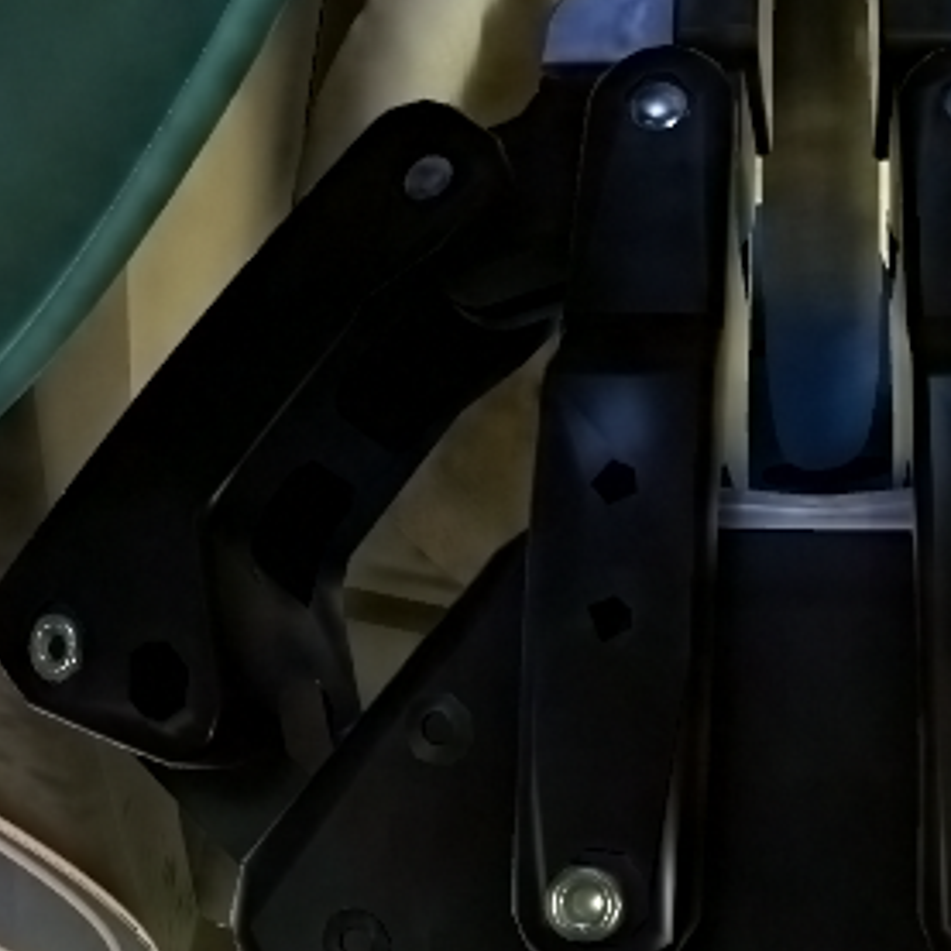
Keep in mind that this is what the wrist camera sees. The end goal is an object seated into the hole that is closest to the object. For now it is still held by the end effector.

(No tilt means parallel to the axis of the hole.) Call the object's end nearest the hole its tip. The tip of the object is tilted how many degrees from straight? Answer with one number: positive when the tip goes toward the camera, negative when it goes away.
-6°

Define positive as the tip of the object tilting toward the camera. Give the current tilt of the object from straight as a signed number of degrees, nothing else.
-6

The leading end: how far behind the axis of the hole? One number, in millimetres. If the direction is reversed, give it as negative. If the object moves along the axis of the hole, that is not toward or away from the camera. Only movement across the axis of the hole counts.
-0.1

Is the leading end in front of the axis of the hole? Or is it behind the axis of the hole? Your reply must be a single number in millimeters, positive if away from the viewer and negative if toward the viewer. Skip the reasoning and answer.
-0.1

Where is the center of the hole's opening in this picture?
(826, 471)

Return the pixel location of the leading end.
(823, 468)

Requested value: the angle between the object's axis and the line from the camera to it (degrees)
40

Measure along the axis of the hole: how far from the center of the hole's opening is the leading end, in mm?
0.6 mm

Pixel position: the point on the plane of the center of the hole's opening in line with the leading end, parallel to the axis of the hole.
(823, 471)

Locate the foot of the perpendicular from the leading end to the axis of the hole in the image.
(826, 468)
